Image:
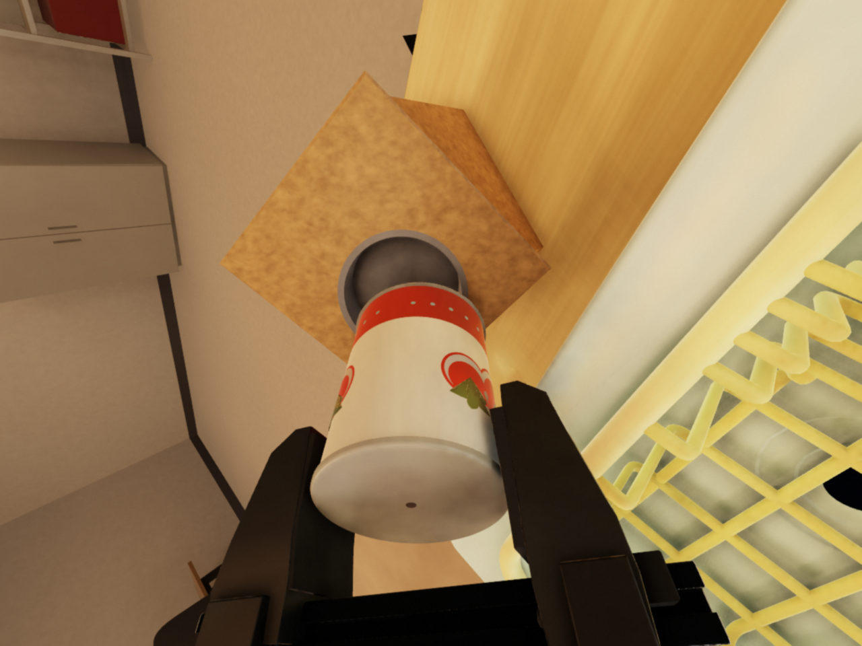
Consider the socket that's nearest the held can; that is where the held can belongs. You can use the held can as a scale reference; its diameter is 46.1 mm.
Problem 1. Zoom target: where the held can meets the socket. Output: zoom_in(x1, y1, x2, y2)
zoom_in(130, 110, 600, 580)
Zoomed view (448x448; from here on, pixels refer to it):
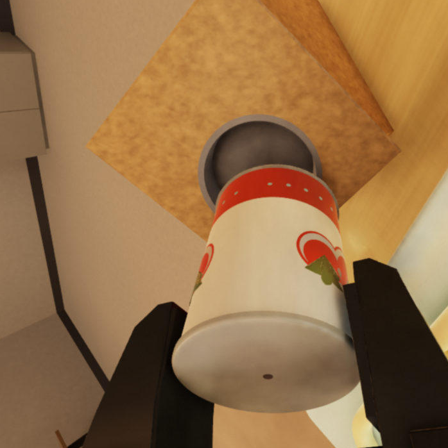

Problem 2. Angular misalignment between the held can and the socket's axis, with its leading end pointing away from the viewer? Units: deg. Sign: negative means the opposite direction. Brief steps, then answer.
If it were straight, the held can would be seen about 23° from end-on
It's seen about 40° from end-on
Its back end leans 40 - 23 = 17° away from the viewer, so its leading end points toward the viewer
Answer: -17

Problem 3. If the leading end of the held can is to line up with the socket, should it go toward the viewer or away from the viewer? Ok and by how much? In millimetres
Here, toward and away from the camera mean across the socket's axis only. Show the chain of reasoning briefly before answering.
Leading end at [277, 216], socket at [260, 177]
Gap along the axis ≈ 21.1 mm
Pushed straight in, it lands at [278, 197]
Its miss has a component of 16.7 px away from the viewer
Scale that way ≈ 2.22 px/mm
Offset = 16.7 / 2.22 = 7.5 mm
Answer: Toward, 7.5 mm
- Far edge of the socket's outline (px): [253, 228]
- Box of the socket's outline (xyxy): [204, 120, 316, 228]
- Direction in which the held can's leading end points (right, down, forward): [0.02, -0.62, 0.79]
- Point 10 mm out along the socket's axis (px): [258, 185]
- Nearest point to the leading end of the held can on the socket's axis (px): [256, 194]
